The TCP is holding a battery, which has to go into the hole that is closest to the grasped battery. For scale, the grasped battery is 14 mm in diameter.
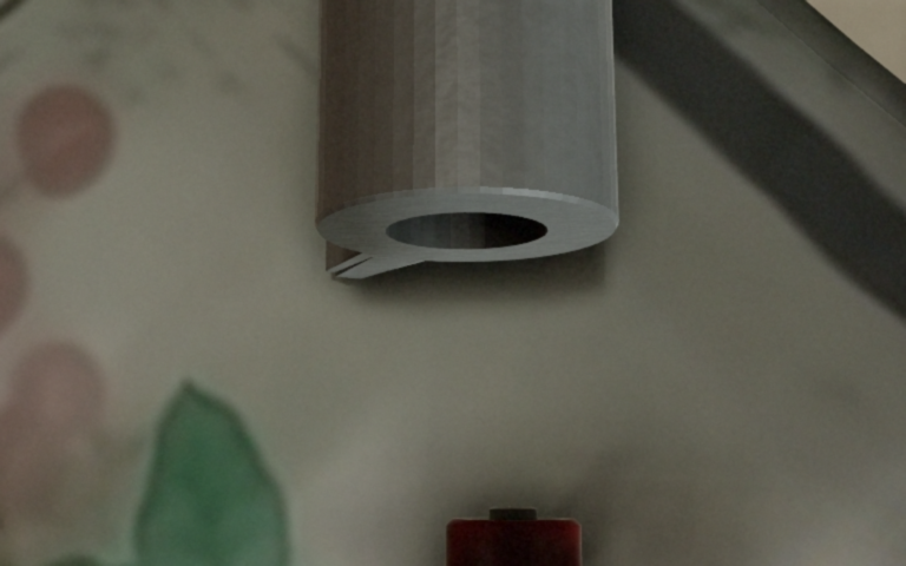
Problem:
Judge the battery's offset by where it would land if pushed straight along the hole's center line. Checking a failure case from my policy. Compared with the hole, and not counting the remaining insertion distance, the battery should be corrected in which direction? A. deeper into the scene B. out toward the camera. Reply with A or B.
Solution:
A
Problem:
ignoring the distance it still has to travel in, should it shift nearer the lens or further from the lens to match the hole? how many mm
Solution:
further from the lens, 1.7 mm
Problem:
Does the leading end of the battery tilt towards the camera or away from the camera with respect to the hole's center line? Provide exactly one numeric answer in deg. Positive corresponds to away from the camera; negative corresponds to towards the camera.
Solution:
0
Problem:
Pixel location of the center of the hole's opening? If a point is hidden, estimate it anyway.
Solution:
(466, 232)
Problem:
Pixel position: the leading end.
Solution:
(512, 506)
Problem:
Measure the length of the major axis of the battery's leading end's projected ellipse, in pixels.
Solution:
128 px
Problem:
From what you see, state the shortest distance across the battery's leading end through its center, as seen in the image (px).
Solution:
3 px
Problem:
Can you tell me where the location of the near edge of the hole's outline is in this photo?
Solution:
(464, 212)
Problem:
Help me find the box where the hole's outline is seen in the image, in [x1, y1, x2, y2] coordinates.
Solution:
[385, 212, 547, 249]
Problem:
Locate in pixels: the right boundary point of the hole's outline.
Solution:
(547, 231)
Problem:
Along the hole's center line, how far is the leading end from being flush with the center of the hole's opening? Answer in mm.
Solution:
29.9 mm
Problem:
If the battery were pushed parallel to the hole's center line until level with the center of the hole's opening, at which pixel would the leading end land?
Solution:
(509, 228)
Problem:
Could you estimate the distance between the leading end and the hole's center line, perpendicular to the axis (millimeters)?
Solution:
5.0 mm
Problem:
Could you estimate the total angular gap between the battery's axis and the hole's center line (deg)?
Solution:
0 degrees
